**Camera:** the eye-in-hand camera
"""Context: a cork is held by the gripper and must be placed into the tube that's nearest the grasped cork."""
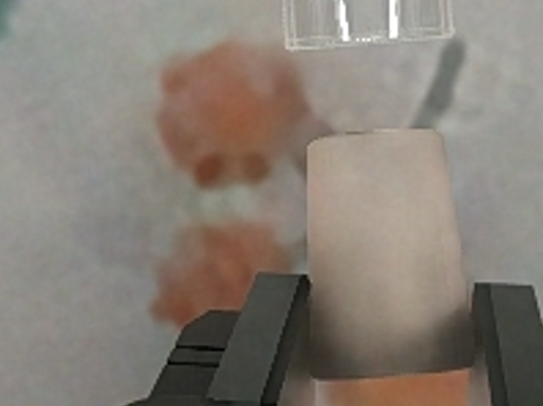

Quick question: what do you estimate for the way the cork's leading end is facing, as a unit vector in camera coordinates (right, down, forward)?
[-0.08, -0.98, 0.16]
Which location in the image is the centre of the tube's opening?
(369, 43)
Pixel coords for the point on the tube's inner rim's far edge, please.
(369, 43)
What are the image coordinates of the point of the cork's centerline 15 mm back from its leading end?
(385, 266)
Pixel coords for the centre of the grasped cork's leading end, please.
(375, 137)
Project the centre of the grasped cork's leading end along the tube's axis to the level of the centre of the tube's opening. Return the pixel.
(367, 43)
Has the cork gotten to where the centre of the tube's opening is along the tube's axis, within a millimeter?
No
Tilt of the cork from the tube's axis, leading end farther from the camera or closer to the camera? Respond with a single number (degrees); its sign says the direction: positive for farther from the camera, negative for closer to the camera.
11
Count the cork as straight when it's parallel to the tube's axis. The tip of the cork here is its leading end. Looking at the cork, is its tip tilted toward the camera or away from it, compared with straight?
away
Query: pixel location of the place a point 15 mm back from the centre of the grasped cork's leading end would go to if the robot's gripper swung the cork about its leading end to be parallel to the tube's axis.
(385, 264)
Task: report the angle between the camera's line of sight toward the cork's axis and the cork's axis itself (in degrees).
83
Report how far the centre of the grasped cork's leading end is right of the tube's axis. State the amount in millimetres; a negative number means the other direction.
0
